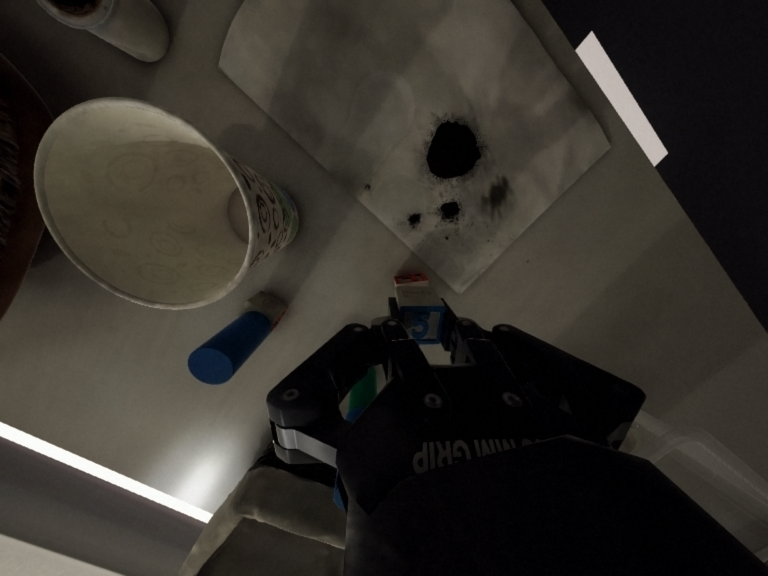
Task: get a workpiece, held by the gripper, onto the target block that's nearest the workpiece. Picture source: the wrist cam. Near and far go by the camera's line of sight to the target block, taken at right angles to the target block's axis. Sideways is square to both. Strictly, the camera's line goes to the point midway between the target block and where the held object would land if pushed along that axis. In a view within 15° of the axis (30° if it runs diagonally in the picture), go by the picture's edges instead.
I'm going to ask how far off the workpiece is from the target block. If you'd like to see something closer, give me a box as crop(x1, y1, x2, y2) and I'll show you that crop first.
crop(360, 230, 460, 330)
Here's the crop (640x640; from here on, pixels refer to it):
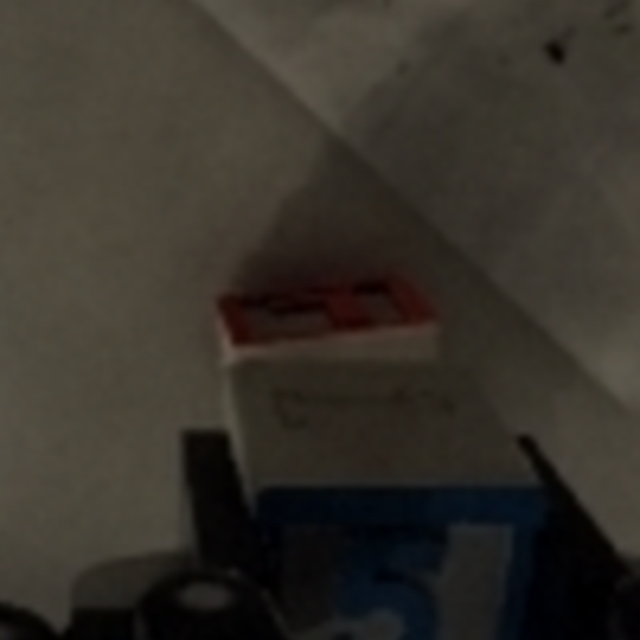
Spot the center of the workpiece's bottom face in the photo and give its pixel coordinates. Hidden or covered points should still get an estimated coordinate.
(340, 473)
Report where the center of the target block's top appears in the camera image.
(345, 436)
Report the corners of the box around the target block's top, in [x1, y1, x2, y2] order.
[230, 319, 455, 547]
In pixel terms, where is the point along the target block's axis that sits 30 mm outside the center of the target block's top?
(386, 519)
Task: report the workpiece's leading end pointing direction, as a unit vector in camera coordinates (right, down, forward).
[-0.05, -0.41, 0.91]
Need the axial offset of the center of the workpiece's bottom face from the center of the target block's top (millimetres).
30 mm
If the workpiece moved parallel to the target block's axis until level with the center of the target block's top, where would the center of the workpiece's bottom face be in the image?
(306, 396)
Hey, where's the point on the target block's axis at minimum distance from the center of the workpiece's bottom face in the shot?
(386, 519)
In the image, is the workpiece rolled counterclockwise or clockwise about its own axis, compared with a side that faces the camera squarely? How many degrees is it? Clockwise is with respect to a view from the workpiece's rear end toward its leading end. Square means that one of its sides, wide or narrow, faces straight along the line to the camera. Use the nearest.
Clockwise, 21 deg
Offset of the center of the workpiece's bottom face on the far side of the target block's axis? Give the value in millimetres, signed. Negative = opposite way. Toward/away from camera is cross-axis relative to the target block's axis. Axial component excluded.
-8
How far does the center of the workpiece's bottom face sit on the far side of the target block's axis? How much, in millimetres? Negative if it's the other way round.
-8
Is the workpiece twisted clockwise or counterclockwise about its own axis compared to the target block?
Clockwise
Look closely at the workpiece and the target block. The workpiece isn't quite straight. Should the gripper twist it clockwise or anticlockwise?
anticlockwise
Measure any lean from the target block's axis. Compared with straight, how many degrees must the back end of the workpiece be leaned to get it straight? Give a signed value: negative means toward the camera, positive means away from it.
-7°
